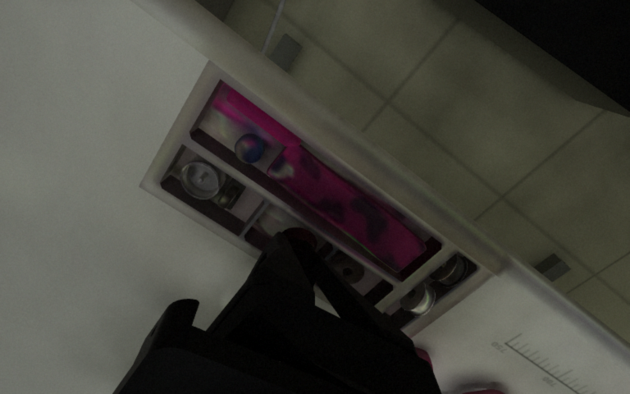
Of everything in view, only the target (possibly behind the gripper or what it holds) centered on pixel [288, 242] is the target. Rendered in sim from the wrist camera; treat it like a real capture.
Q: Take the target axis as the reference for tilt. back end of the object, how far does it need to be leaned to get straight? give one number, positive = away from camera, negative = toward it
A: -11°
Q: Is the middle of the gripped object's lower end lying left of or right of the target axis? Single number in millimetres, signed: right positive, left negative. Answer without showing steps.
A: +4.9
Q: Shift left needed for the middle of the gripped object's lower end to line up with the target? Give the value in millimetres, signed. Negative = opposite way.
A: +4.9
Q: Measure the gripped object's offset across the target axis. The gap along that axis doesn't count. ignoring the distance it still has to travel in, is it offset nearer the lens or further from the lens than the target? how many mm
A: nearer the lens, 5.9 mm
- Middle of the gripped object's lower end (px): (298, 241)
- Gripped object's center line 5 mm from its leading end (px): (296, 248)
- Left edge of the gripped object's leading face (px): (279, 237)
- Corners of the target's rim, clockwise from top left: (270, 202), (336, 247), (305, 278), (241, 238)
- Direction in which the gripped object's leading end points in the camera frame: [0.09, -0.61, 0.79]
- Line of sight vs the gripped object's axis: 46°
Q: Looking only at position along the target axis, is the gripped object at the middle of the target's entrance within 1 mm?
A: No
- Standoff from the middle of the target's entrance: 5.3 mm
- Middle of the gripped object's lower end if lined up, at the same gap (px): (287, 248)
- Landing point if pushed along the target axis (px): (299, 235)
